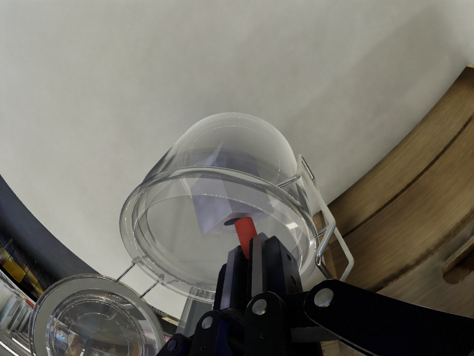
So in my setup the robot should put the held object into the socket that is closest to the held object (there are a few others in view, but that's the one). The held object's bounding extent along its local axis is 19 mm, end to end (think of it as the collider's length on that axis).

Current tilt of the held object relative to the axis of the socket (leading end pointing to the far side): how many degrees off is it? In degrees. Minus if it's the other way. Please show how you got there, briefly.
If it were straight, the held object would be seen about 73° from end-on
It's seen about 73° from end-on
Its tail end leans 73 - 73 = 0°
So: 0
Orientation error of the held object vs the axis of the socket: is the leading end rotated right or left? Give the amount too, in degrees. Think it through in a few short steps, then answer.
Leading end at (242, 220)
10 mm back along its center line: (249, 238)
If it were straight, that would be at (249, 238)
The difference has a component of 0.0 px left
At about 2.05 px/mm, that's 0.0 / 2.05 = 0.0 mm
Its tail end leans asin(0.0 / 10) = 0° that way
So: 0°
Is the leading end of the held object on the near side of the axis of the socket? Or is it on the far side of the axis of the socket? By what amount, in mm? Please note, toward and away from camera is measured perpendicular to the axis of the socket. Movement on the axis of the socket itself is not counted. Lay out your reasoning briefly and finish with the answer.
Leading end at (242, 220), socket at (232, 221)
Gap along the axis ≈ 2.5 mm
Pushed straight in, it lands at (241, 215)
Its miss has a component of 3.1 px to the near side
Scale that way ≈ 0.6 px/mm
Offset = 3.1 / 0.6 = 5.2 mm
So: Near side, 5.2 mm
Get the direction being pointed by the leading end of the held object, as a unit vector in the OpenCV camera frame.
[-0.30, -0.83, 0.48]
